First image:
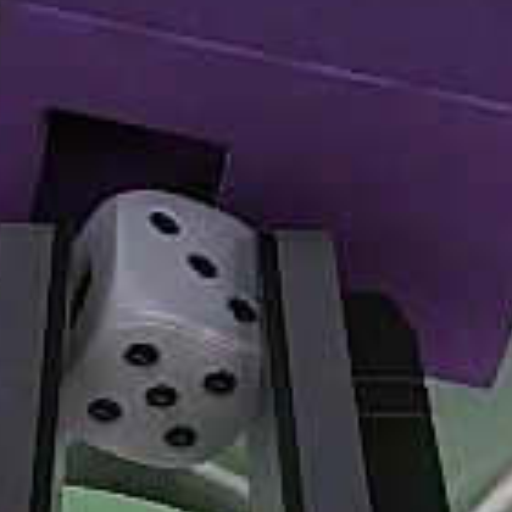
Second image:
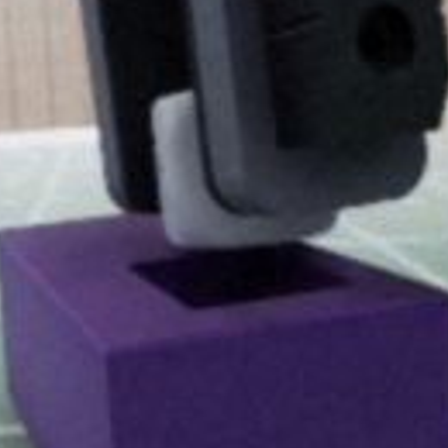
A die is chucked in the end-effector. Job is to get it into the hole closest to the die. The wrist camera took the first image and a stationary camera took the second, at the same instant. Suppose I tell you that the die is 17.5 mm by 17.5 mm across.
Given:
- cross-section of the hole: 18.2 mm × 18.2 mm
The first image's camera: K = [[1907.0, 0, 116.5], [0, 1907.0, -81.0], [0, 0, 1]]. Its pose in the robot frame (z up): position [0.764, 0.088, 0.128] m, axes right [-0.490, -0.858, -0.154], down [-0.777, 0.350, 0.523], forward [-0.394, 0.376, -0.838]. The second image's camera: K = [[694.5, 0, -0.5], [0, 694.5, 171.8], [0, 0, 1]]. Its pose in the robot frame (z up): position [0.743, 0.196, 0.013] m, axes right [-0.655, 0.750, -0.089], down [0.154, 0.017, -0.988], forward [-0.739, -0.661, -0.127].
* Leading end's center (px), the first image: (160, 261)
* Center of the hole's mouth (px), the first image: (122, 198)
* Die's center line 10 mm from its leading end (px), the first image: (161, 337)
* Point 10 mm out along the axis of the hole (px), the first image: (106, 269)
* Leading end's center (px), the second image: (246, 238)
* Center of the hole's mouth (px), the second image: (231, 273)
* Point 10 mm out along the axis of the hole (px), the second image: (227, 184)
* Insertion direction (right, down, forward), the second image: [0.09, 0.99, 0.13]
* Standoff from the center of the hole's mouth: 2.4 mm
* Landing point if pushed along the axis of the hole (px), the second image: (247, 258)
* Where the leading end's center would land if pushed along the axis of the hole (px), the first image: (163, 244)

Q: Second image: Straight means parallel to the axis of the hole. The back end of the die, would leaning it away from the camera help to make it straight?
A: No

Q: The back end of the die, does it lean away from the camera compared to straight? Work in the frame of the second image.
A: Yes

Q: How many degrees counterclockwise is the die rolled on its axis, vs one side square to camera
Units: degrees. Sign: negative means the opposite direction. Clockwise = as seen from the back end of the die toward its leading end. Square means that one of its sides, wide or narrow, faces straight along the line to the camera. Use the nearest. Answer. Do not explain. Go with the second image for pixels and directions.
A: +12

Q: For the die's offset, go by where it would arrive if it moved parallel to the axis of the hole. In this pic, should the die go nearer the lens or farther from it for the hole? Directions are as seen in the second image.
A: Nearer

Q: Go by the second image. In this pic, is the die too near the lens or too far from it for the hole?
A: Too far

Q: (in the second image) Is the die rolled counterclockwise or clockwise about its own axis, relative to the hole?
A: Clockwise

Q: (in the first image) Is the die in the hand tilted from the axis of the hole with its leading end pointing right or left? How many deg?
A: 8° left

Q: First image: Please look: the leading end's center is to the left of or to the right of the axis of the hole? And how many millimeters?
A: 4.7 mm right
